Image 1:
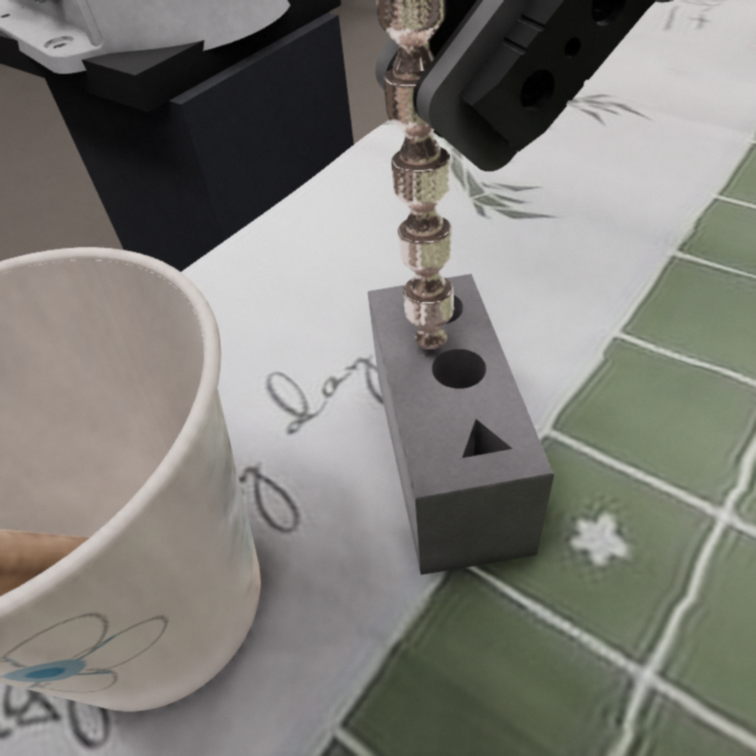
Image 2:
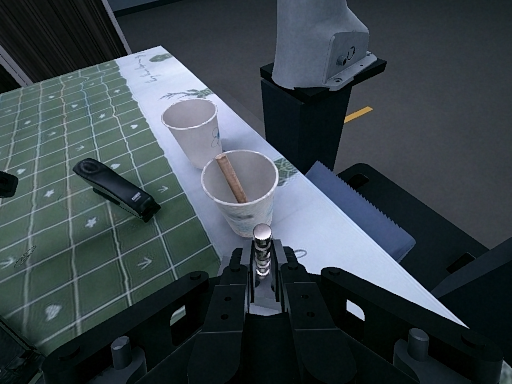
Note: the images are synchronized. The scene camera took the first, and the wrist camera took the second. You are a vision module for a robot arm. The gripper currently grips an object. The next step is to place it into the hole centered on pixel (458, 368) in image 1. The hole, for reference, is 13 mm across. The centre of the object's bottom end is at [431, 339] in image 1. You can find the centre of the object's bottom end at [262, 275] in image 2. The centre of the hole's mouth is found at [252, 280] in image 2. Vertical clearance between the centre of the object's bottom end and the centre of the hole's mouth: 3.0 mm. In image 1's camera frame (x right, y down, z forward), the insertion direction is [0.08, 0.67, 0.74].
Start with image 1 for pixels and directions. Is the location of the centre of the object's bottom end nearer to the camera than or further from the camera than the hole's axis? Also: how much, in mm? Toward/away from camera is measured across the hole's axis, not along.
7 mm further
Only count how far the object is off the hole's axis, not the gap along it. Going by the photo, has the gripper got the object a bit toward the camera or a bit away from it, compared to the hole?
A bit away from the camera, 7 mm.
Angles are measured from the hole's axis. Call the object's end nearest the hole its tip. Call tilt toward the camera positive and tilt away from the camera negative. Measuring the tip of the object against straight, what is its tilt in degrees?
+4.1°
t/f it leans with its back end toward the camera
false
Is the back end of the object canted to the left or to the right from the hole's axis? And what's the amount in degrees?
1.3° left
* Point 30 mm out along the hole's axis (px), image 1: [460, 270]
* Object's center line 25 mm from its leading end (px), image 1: [426, 253]
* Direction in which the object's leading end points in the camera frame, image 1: [0.10, 0.72, 0.69]
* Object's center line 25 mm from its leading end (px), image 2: [262, 264]
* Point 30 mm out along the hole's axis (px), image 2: [248, 267]
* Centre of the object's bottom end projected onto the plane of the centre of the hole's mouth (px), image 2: [263, 276]
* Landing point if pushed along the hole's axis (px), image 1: [431, 348]
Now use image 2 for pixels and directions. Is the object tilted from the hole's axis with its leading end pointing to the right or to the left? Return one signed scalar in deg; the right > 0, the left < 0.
-3.9
